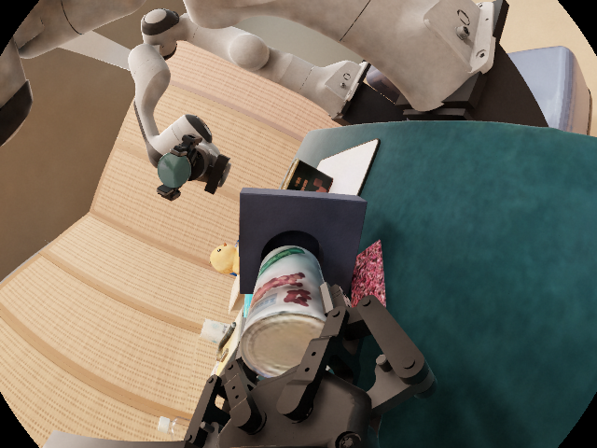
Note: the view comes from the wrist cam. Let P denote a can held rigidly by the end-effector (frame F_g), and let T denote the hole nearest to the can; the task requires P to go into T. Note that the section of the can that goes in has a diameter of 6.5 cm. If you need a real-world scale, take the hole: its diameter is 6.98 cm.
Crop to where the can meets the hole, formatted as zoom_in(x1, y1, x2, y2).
zoom_in(190, 200, 390, 400)
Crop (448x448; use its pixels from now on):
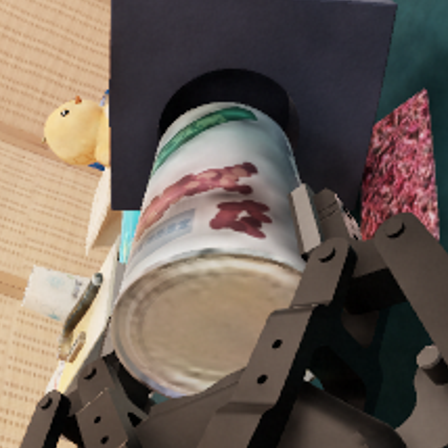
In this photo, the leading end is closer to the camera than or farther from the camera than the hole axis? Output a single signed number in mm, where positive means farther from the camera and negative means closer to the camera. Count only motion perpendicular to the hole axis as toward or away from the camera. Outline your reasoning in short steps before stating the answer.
Leading end at (224, 166), hole at (229, 135)
Gap along the axis ≈ 12.9 mm
Pushed straight in, it lands at (221, 153)
Its miss has a component of 15.6 px farther from the camera
Scale that way ≈ 1.76 px/mm
Offset = 15.6 / 1.76 = 8.9 mm
=> 8.9
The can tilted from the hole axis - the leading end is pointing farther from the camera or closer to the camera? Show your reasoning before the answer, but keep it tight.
If it were straight, the can would be seen about 32° from end-on
It's seen about 26° from end-on
Its back end leans 32 - 26 = 6° closer to the camera, so its leading end points farther from the camera
=> farther
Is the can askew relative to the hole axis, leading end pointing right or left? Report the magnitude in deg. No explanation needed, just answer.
right, 5 degrees
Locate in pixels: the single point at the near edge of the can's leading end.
(210, 103)
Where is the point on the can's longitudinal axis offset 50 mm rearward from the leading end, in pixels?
(224, 223)
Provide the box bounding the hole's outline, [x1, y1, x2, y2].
[157, 68, 299, 194]
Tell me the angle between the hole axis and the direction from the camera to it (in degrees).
29 degrees
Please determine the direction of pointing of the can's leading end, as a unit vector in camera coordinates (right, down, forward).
[-0.03, -0.25, 0.97]
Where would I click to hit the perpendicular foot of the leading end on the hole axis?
(232, 148)
